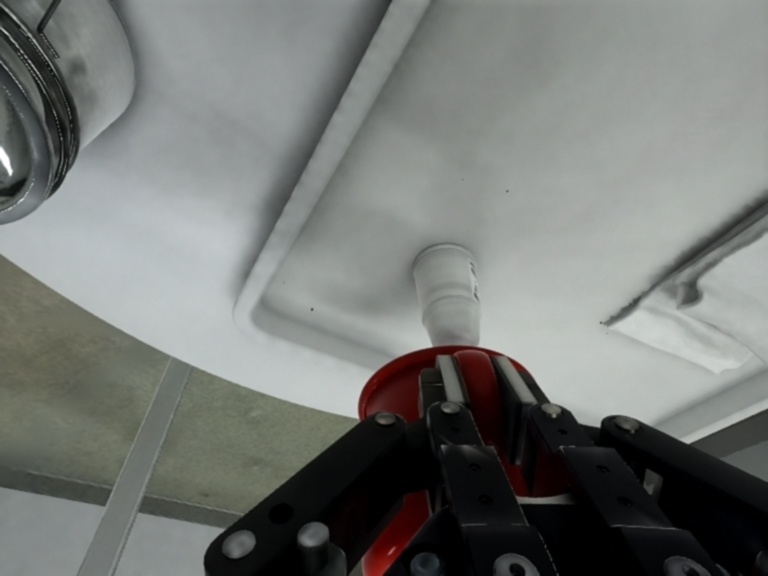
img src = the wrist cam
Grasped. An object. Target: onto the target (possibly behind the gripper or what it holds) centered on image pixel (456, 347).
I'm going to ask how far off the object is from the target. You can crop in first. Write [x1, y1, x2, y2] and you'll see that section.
[300, 240, 610, 550]
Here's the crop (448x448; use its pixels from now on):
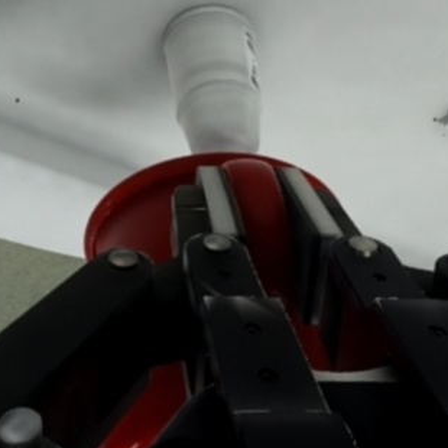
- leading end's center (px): [212, 239]
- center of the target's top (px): [226, 155]
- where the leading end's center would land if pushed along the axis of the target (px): [202, 149]
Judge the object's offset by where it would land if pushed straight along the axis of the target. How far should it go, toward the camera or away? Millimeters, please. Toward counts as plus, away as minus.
-6 mm
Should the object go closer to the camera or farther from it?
Farther
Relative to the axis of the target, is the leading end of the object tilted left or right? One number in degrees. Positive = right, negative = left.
-1
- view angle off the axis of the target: 52°
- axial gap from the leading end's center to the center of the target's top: 0.041 m
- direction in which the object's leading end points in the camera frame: [0.01, -0.60, 0.80]
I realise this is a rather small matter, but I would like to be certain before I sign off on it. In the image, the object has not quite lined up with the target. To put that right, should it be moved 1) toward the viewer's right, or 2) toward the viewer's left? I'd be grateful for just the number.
1
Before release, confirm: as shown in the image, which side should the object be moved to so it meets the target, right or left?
Right
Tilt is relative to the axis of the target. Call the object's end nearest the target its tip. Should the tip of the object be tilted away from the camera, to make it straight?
No
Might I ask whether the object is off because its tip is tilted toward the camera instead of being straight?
No
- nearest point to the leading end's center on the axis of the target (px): [239, 246]
